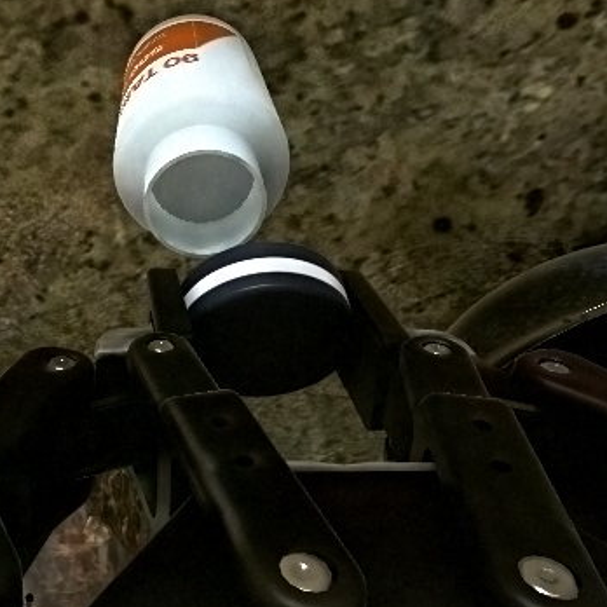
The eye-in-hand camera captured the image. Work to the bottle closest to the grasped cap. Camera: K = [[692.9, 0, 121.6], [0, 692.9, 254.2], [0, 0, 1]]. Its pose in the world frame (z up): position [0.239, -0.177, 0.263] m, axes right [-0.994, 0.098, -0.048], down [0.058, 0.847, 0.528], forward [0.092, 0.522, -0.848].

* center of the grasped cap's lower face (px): (258, 301)
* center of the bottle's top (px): (205, 206)
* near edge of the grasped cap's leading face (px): (250, 241)
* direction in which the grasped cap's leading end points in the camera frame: [0.00, -0.69, 0.72]
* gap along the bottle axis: 22.8 mm
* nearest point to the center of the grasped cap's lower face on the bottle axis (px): (210, 252)
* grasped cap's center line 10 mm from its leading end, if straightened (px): (263, 326)
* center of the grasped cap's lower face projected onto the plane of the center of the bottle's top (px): (248, 251)
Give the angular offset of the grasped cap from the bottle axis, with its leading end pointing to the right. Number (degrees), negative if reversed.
0
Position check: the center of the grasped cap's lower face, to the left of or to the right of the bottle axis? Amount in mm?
9.2 mm right
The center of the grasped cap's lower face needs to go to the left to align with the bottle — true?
yes
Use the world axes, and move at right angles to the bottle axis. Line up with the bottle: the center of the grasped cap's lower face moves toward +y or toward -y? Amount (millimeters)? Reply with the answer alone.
14.4 mm -y
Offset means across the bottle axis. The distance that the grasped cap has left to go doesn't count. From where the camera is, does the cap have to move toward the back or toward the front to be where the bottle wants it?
front
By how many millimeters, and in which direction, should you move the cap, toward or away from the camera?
15.6 mm toward the camera
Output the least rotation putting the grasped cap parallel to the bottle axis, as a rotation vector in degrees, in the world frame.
[12, 1, 0]
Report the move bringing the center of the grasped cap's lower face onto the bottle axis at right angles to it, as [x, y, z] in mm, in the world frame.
[10.9, -14.4, 0.0]
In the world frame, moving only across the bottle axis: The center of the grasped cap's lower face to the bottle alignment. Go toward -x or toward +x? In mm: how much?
10.9 mm +x
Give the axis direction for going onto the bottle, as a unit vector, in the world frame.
[0.00, 0.00, -1.00]
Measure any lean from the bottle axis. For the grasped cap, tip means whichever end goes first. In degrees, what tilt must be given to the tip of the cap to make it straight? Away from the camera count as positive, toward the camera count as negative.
+12°
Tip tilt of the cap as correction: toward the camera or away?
As correction, the tip should be tilted 12° away from the camera.
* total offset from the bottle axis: 18.1 mm
